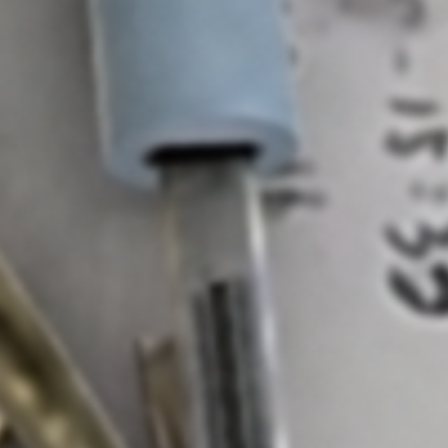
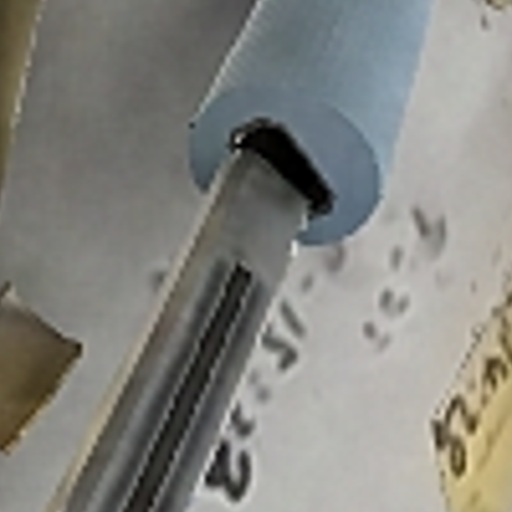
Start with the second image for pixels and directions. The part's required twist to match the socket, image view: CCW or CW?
CW
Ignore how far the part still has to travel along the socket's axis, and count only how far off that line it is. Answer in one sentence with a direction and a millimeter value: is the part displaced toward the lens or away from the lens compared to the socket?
It is displaced 2.0 mm away from the lens.
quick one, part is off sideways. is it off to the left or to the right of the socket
to the left
